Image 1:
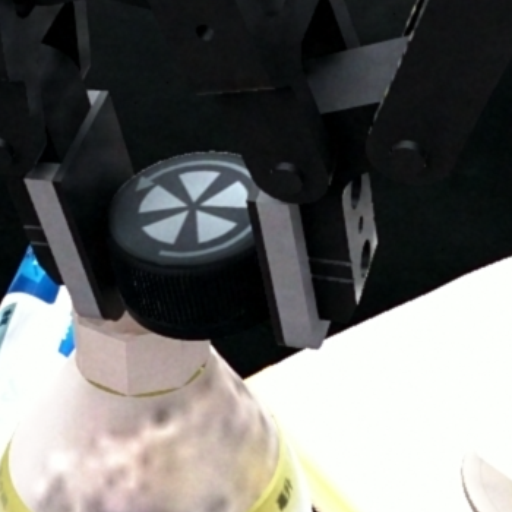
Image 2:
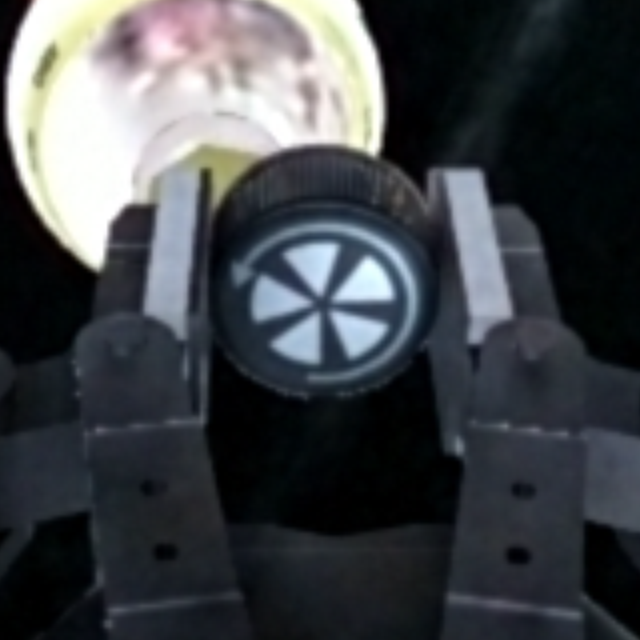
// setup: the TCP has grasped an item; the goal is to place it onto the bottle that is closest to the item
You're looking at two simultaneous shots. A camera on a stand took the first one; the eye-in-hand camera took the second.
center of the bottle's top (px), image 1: (139, 297)
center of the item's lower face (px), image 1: (208, 275)
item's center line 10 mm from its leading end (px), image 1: (199, 233)
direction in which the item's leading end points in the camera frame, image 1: [0.20, 0.75, 0.63]
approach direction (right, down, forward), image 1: [0.04, 0.84, 0.55]
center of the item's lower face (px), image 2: (320, 244)
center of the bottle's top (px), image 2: (218, 218)
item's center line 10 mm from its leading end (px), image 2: (321, 280)
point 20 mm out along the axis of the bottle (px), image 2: (227, 267)
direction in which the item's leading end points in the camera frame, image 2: [0.01, -0.54, 0.84]
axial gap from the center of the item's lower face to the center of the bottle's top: 9.1 mm
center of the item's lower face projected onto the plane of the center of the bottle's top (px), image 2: (313, 223)
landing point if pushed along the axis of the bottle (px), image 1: (209, 316)

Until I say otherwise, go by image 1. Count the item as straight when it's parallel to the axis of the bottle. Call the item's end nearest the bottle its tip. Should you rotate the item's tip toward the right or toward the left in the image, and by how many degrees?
Toward the left, 9°

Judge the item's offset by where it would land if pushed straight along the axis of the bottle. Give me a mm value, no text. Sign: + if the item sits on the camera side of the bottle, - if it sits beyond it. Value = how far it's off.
6.2

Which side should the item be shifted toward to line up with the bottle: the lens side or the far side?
the far side

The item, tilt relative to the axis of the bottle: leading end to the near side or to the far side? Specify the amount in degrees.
7° to the far side

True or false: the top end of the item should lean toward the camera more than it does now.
False
